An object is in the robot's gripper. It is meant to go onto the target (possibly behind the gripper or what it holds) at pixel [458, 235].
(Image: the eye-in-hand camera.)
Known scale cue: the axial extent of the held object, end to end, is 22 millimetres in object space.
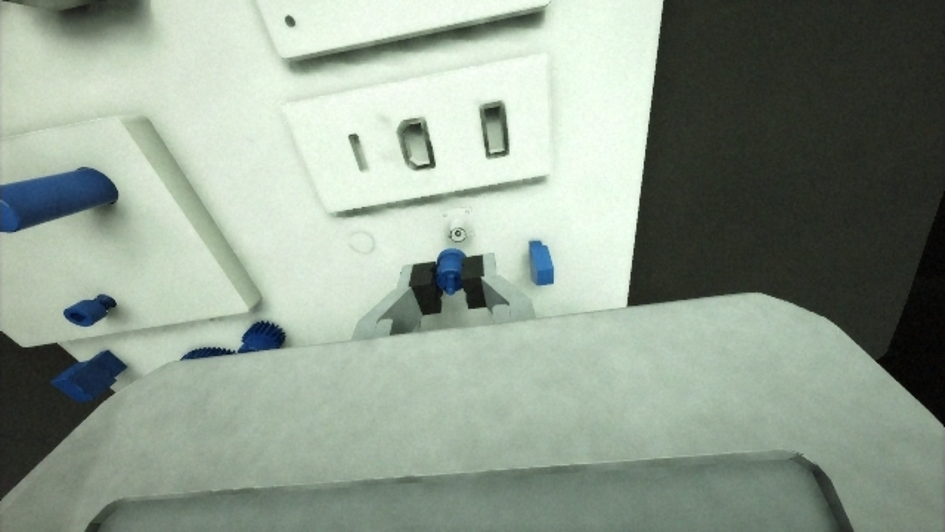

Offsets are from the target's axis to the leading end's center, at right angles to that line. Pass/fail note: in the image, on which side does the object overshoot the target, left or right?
Left

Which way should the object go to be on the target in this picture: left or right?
right

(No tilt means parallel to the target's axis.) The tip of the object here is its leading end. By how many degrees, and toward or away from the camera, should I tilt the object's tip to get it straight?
8 degrees, away from the camera.

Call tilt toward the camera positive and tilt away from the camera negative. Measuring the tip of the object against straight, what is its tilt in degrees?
+8°

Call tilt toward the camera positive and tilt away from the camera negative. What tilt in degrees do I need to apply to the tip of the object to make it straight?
-8°

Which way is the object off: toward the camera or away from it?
Away from the camera, 6.1 mm.

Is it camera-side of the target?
No.

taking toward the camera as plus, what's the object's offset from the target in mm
-6.1 mm
